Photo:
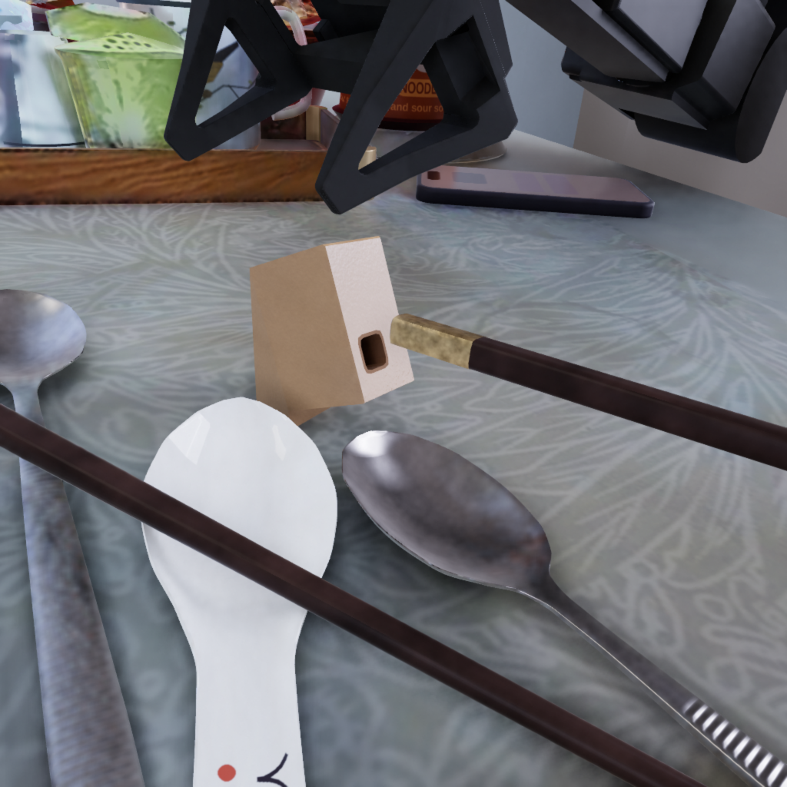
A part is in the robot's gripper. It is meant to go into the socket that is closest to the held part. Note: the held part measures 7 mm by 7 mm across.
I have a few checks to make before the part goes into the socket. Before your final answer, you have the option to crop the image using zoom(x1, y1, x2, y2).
zoom(240, 220, 520, 500)
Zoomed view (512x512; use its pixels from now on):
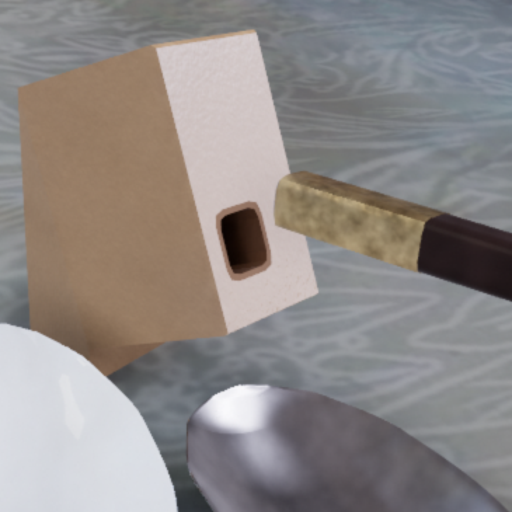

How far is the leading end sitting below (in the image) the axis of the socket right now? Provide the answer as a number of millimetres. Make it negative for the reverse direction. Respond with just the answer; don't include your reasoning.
-4.9

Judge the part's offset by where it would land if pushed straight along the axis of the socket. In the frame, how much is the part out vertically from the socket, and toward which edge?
4.9 mm, toward the top edge

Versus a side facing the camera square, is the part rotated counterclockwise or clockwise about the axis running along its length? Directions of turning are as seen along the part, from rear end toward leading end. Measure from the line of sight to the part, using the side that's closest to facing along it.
Counterclockwise

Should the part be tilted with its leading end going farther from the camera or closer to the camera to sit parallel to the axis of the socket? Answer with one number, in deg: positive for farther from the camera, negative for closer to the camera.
3

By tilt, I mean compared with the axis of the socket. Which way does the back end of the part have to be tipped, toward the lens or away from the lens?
Toward the lens

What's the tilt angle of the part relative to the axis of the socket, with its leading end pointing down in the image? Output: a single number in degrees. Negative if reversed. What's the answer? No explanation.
-23

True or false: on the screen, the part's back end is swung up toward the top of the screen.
False

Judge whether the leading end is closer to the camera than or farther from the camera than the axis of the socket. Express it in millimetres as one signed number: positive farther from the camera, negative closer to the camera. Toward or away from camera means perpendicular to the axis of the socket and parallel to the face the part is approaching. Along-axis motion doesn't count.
-7.1

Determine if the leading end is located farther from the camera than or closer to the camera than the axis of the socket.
Closer
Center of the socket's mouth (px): (244, 240)
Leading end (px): (286, 196)
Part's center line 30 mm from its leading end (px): (493, 261)
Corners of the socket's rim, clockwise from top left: (217, 217), (255, 205), (269, 262), (232, 277)
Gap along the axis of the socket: 14.3 mm
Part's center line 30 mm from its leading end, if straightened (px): (489, 158)
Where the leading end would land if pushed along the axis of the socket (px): (205, 211)
